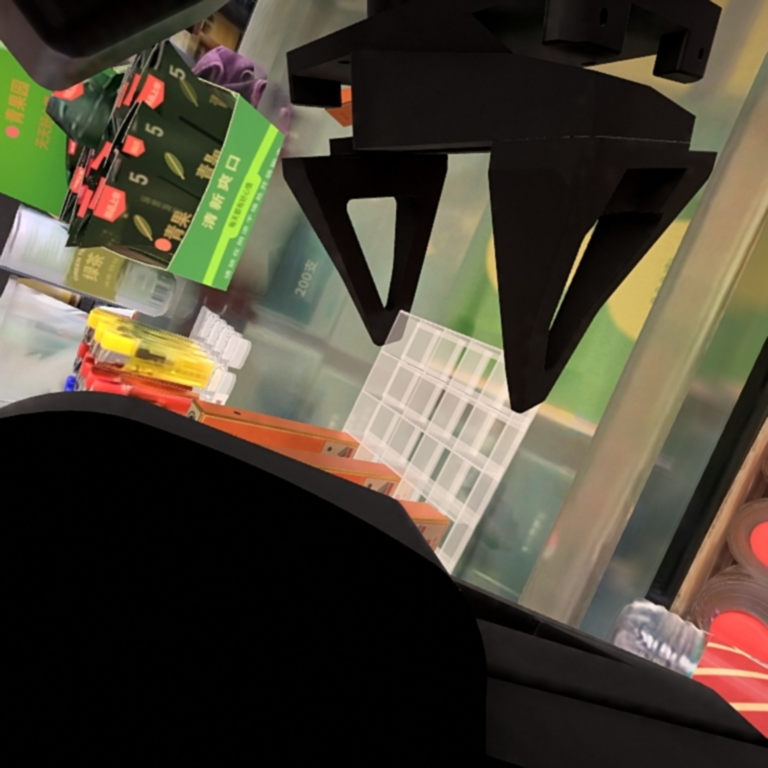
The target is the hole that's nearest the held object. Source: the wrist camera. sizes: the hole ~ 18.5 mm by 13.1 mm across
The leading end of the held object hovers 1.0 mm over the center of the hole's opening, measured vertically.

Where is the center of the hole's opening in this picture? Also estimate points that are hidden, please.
(428, 534)

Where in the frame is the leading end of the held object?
(427, 533)

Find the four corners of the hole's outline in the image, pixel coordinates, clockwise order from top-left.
(427, 500), (454, 522), (429, 569), (404, 544)

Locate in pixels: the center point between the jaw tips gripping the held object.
(277, 526)

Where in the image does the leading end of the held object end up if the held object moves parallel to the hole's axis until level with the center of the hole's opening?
(429, 533)

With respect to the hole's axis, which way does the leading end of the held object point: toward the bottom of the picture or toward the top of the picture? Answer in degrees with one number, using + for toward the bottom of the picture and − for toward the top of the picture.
1

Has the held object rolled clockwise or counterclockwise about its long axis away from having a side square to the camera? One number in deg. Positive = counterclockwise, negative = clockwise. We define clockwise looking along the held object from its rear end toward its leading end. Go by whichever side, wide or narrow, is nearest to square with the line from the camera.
-33

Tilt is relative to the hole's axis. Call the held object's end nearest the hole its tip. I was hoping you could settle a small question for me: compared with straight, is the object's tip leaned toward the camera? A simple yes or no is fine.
No

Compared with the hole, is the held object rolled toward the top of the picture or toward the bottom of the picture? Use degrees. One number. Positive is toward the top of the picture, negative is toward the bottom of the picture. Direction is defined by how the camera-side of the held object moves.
2

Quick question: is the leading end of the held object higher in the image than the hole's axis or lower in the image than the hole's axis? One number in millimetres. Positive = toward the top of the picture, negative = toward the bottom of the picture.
0.3

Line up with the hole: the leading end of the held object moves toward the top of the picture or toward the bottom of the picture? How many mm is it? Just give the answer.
Down, 0.3 mm
